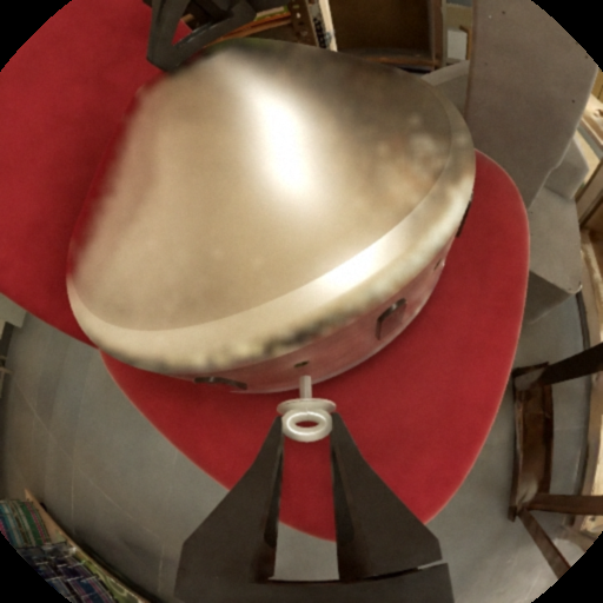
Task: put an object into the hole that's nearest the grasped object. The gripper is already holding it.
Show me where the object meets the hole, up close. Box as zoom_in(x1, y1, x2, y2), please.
zoom_in(250, 320, 370, 440)
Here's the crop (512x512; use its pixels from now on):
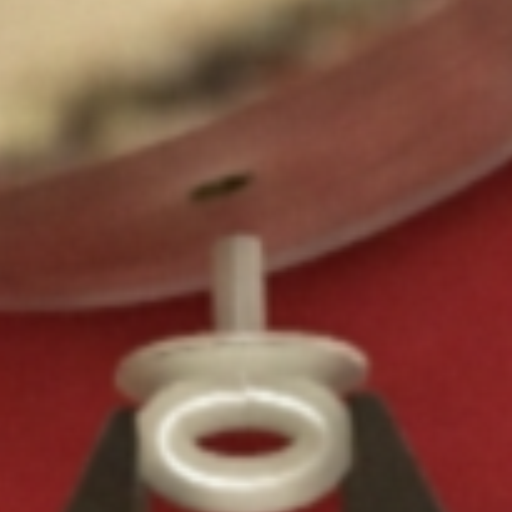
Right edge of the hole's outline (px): (248, 181)
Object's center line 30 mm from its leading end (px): (246, 502)
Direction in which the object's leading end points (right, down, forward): [-0.03, -0.76, 0.65]

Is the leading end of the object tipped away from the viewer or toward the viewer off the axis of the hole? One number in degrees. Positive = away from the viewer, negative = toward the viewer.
15
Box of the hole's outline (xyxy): [193, 179, 248, 200]
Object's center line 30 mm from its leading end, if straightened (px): (318, 493)

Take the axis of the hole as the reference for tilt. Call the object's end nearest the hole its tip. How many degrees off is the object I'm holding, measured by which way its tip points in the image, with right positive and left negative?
14°

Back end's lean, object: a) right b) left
b
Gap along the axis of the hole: 5.1 mm
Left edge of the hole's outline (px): (193, 198)
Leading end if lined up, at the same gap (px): (234, 233)
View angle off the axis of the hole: 77°
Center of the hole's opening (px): (220, 189)

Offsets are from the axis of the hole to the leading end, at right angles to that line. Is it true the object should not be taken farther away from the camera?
Yes

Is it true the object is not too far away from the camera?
No
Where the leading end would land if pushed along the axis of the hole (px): (223, 204)
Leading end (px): (236, 245)
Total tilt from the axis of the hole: 20°
